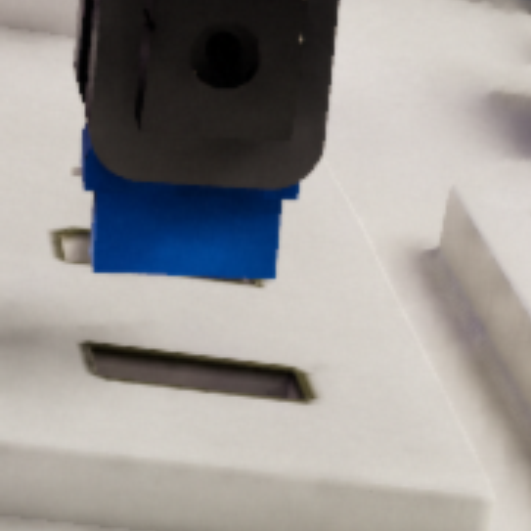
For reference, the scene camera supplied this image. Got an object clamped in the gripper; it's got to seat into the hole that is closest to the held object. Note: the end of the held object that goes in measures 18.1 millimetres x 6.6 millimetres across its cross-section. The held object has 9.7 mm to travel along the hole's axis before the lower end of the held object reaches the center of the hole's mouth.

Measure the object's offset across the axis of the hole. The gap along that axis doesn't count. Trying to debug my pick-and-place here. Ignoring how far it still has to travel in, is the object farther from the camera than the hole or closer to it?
Farther

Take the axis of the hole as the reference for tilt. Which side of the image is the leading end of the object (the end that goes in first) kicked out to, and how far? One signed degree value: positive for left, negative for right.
-5°

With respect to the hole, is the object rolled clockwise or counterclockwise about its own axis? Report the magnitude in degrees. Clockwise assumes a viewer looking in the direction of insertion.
1° clockwise
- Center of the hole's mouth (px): (197,372)
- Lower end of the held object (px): (182,265)
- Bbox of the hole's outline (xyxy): [89, 345, 306, 399]
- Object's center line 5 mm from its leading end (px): (185,217)
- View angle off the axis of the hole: 72°
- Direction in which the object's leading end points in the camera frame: [-0.14, 0.93, 0.34]
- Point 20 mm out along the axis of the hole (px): (232,179)
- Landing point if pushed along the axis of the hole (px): (165,358)
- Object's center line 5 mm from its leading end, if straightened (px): (190,217)
